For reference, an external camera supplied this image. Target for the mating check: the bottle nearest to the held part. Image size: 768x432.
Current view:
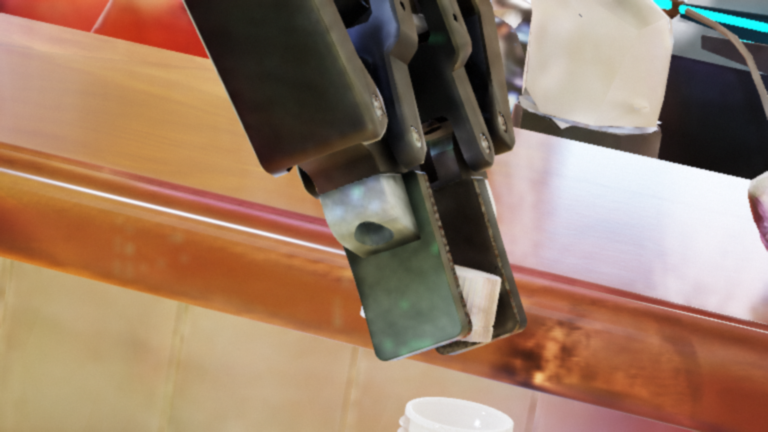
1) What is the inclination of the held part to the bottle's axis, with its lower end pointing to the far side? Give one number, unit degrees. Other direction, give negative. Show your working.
If it were straight, the held part would be seen about 75° from end-on
It's seen about 84° from end-on
Its top leans 84 - 75 = 9° to the far side, so its lower end points to the near side
Answer: -9
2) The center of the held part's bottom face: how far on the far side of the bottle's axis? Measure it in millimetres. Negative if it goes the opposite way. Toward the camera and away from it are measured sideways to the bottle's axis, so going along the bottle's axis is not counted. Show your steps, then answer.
Lower end at [425, 328], bottle at [460, 414]
Gap along the axis ≈ 18.1 mm
Pushed straight on, it lands at [411, 403]
Its miss has a component of 1.7 px to the far side
Scale that way ≈ 1.24 px/mm
Offset = 1.7 / 1.24 = 1.4 mm
Answer: 1.4
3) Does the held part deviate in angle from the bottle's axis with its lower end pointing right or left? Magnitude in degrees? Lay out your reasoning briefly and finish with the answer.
Lower end at [425, 328]
10 mm back along its center line: [434, 285]
If it were straight, that would be at [432, 286]
The difference has a component of 1.0 px right
At about 4.43 px/mm, that's 1.0 / 4.43 = 0.2 mm
Its top leans asin(0.2 / 10) = 1° that way, so its lower end points left
Answer: Left, 1 degree
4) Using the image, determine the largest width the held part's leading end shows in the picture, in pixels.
133 px
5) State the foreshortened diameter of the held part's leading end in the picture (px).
13 px
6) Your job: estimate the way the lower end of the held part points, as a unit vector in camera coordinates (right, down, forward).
[-0.20, 0.98, 0.06]
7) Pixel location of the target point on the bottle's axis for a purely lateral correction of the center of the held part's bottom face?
[473, 338]
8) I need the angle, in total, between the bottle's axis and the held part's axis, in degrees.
9 degrees
